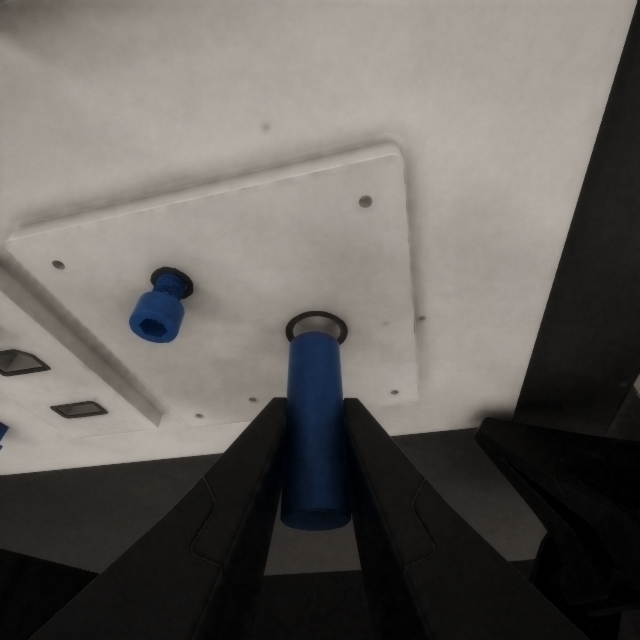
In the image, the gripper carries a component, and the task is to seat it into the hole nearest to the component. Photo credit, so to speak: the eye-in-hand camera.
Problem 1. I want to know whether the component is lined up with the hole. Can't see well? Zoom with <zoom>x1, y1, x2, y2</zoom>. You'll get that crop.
<zoom>140, 200, 470, 530</zoom>
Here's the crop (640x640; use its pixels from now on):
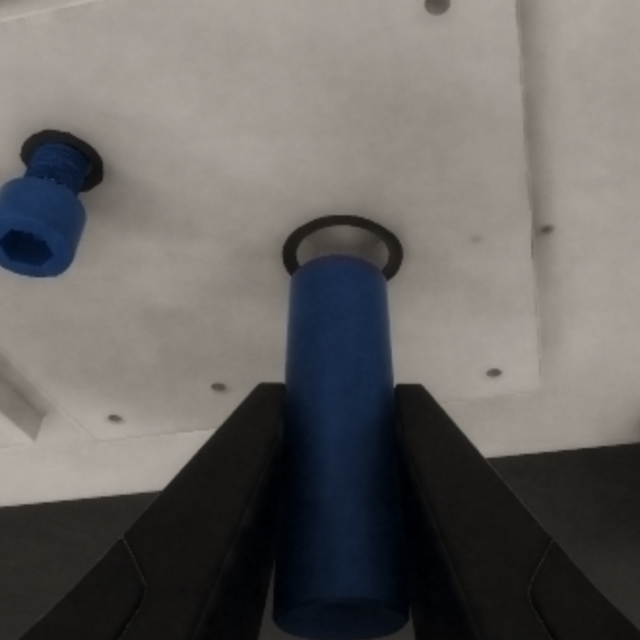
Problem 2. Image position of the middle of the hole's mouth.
(342, 257)
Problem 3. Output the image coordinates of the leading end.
(338, 285)
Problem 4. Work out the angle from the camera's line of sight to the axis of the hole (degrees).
48.5°
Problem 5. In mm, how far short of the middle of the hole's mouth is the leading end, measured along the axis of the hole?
10.9 mm
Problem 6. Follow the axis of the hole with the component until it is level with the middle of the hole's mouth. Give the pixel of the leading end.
(339, 236)
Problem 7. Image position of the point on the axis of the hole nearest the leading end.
(341, 305)
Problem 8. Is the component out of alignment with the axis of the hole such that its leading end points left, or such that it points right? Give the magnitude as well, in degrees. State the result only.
Left, 0.5°
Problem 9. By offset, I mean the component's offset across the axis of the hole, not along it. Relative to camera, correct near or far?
Far
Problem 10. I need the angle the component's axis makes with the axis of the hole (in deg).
0.7°
